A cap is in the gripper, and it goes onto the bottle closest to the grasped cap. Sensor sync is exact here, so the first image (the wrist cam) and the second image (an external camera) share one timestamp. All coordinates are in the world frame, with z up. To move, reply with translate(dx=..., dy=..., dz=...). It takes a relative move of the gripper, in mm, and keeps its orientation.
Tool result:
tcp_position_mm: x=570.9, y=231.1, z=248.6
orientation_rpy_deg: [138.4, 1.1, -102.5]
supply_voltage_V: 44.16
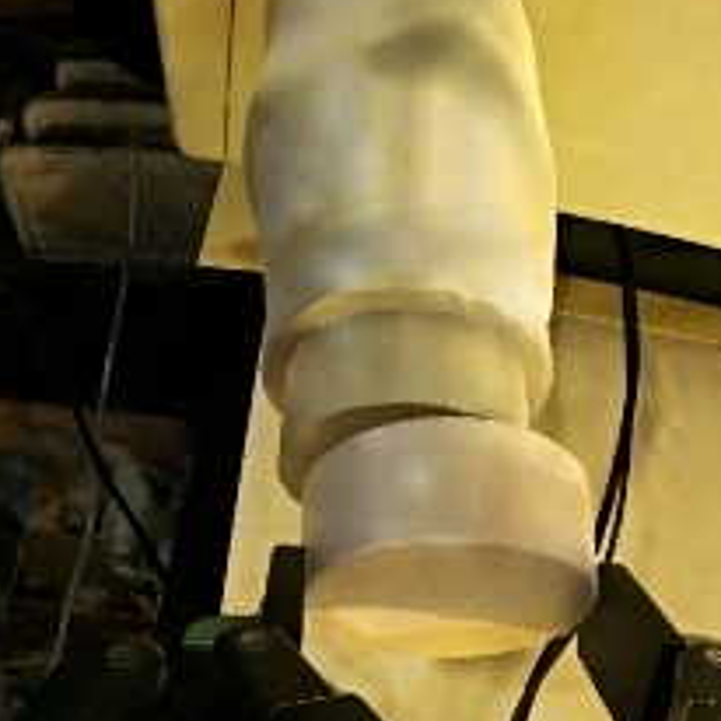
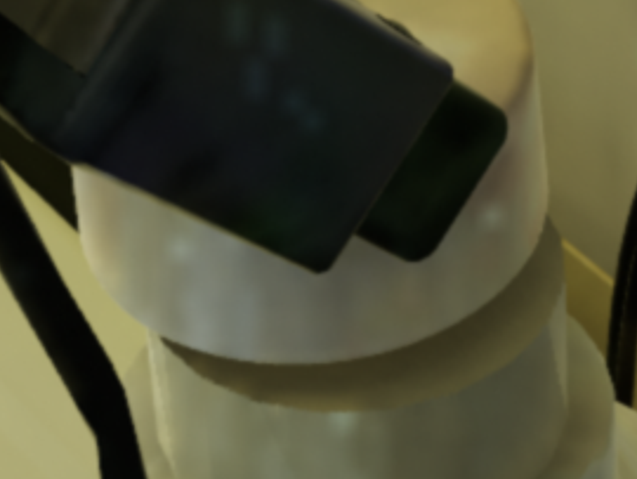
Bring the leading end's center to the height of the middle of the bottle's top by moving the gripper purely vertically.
translate(dx=0.0, dy=0.0, dz=-3.3)
